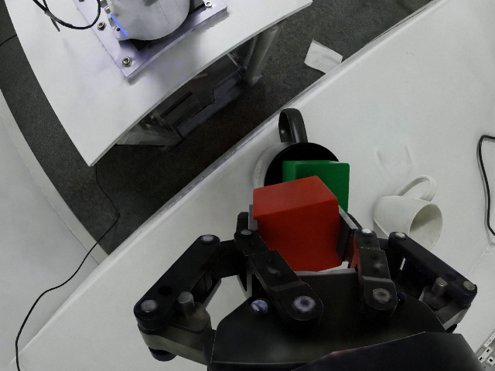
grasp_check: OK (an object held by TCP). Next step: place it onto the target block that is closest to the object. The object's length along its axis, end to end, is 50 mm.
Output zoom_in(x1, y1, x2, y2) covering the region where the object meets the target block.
zoom_in(160, 110, 410, 360)
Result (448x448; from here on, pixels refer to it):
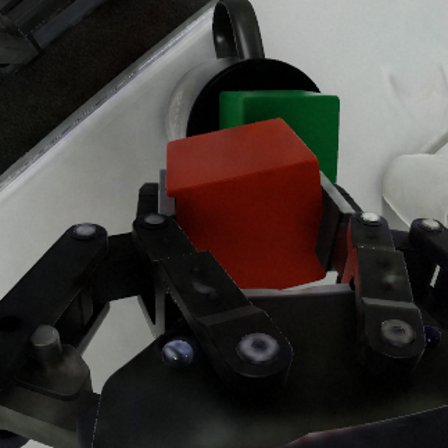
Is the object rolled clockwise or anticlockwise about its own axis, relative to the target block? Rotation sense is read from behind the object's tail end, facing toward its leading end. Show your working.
Across its leading end, its midline runs from [178, 192] to [288, 168]
Matched to the target block, that would run from [177, 182] to [289, 179]
So it's rolled about 12° anticlockwise
So: anticlockwise
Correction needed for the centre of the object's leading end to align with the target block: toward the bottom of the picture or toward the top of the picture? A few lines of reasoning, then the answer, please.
Leading end at [234, 181], target block at [293, 148]
Gap along the axis ≈ 10.5 mm
Pushed straight on, it lands at [228, 175]
Its miss has a component of 24.2 px toward the bottom of the picture
Scale that way ≈ 2.11 px/mm
Offset = 24.2 / 2.11 = 11.5 mm
So: up
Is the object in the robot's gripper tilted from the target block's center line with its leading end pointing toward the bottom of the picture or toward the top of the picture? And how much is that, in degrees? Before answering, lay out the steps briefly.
Leading end at [234, 181]
50 mm back along its center line: [254, 241]
If it were straight, that would be at [273, 219]
The difference has a component of 21.6 px toward the bottom of the picture
At about 2.8 px/mm, that's 21.6 / 2.8 = 7.7 mm
Its tail end leans asin(7.7 / 50) = 9° that way, so its leading end points toward the top of the picture
So: up, 9 degrees
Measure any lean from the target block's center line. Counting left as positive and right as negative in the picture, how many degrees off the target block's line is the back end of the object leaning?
7°
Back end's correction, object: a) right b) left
a
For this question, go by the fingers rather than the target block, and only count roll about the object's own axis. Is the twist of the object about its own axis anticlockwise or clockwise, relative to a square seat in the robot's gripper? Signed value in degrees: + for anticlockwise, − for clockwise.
14
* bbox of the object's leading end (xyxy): [165, 116, 294, 239]
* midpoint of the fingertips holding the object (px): [240, 190]
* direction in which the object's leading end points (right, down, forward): [0.02, -0.31, 0.95]
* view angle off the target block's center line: 26 degrees
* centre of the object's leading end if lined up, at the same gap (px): [302, 153]
